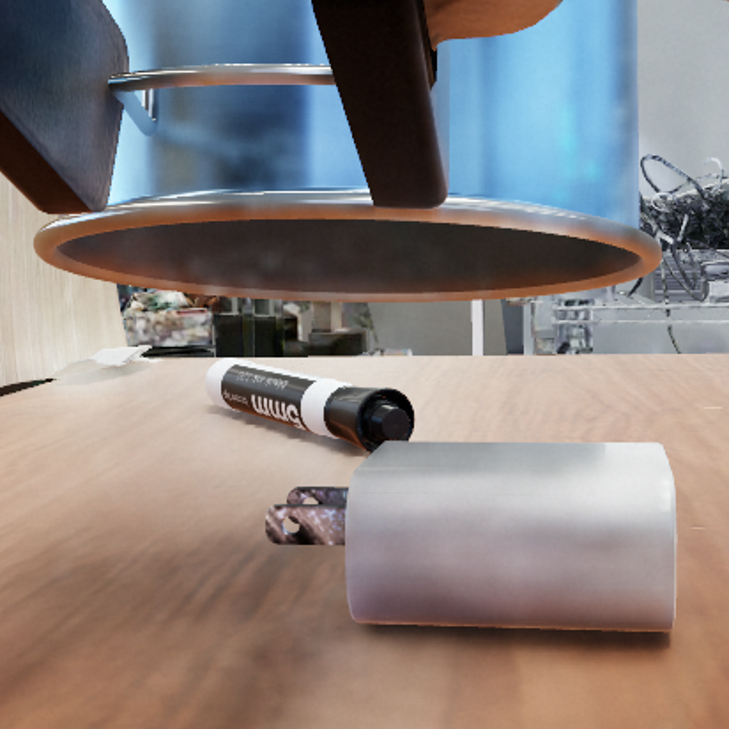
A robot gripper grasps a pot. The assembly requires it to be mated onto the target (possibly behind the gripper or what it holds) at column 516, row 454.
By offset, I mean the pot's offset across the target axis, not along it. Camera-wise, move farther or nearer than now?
Nearer
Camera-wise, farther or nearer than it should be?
Farther
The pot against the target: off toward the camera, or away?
away
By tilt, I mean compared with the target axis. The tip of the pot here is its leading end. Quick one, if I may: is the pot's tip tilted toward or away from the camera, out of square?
Toward
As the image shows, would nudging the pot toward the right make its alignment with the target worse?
No
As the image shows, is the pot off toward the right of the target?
No
